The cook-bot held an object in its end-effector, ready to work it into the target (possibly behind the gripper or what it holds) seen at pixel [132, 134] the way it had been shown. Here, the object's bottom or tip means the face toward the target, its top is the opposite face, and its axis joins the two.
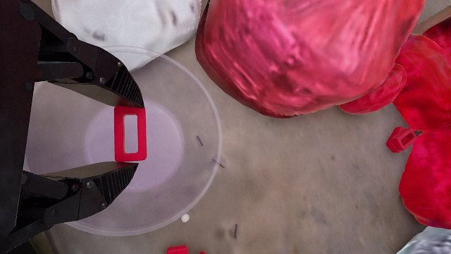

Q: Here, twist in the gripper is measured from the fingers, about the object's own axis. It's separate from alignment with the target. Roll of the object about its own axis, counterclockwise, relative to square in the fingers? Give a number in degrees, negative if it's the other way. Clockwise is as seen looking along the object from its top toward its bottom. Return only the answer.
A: 7

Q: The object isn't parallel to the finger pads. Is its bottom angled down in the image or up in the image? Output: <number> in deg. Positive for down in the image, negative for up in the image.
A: 3

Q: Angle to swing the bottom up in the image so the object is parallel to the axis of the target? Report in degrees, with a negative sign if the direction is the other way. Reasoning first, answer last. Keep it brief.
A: Bottom at x=131, y=134
10 mm back along its center line: x=130, y=133
If it were straight, that would be at x=129, y=132
The difference has a component of 0.7 px down in the image
At about 1.21 px/mm, that's 0.7 / 1.21 = 0.6 mm
Its top leans asin(0.6 / 10) = 3° that way, so its bottom points up in the image
=> -3

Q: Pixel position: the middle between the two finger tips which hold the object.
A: x=128, y=134

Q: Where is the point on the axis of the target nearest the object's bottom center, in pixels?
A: x=132, y=134

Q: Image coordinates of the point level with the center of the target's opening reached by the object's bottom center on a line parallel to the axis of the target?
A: x=131, y=134
